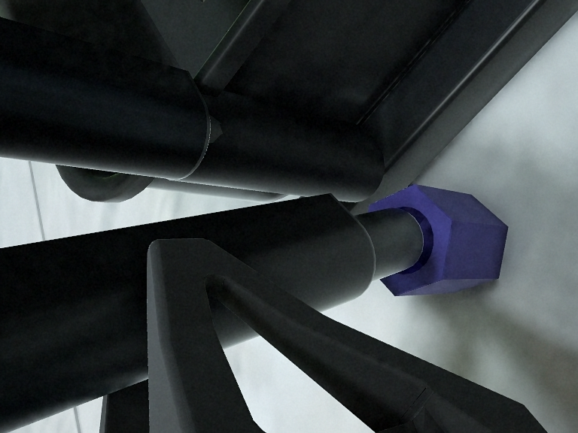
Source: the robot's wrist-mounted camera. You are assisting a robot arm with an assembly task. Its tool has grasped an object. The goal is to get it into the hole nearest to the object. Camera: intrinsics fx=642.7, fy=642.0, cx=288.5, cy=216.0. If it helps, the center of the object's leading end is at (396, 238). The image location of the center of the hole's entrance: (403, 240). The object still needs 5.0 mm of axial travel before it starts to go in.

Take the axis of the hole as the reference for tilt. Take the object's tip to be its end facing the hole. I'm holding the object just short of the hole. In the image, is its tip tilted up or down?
Up

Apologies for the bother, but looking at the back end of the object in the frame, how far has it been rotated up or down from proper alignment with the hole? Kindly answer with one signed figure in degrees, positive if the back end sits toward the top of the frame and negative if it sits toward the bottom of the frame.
-11°

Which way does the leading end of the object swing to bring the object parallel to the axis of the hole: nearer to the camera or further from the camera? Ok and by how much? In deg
1 degree nearer
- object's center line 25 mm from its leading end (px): (354, 250)
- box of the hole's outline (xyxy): [375, 206, 433, 274]
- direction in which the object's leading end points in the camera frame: [0.66, -0.13, 0.74]
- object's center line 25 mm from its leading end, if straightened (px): (352, 235)
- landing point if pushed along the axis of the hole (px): (404, 239)
